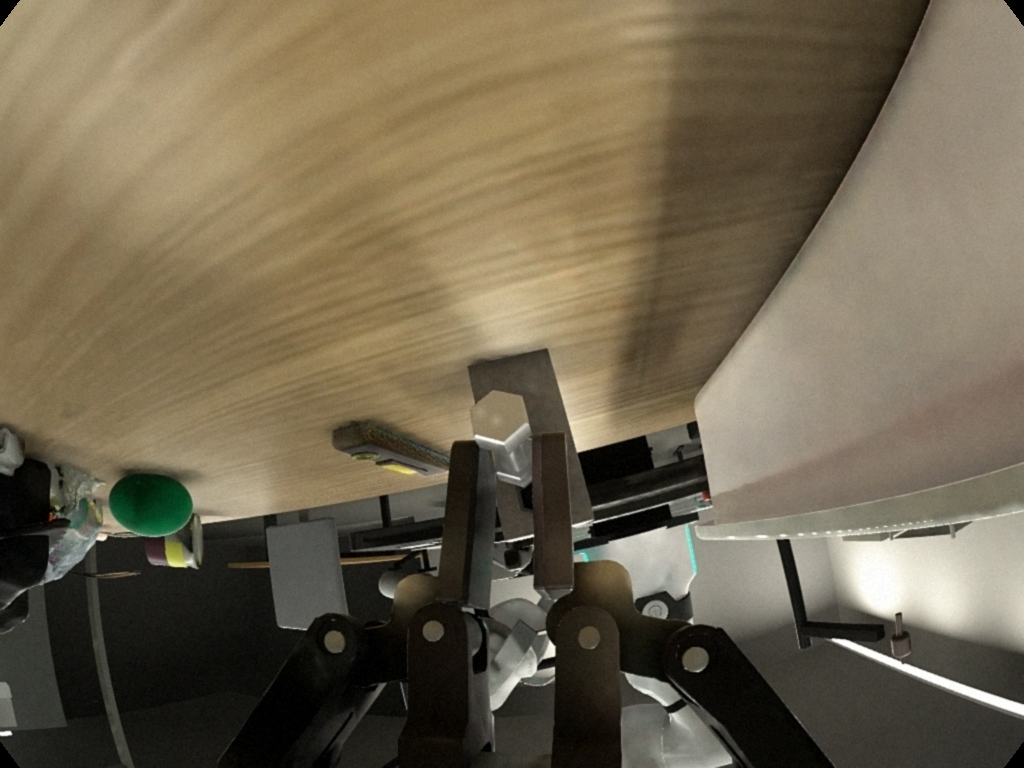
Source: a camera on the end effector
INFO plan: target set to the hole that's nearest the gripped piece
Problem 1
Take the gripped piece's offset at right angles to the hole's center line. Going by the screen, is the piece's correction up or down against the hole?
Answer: The correction is down on the screen.
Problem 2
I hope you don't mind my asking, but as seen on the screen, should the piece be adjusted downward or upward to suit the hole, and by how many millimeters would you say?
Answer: Downward, 3.1 mm
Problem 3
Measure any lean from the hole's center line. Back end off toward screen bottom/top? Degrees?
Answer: Toward screen top, 9°
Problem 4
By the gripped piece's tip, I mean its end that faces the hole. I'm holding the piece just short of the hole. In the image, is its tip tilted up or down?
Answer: Down
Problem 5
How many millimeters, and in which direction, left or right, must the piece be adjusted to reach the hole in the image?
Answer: 6.8 mm, right
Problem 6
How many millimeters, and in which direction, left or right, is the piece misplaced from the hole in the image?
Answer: 6.8 mm, left
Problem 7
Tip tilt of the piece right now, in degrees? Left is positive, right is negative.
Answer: -6°
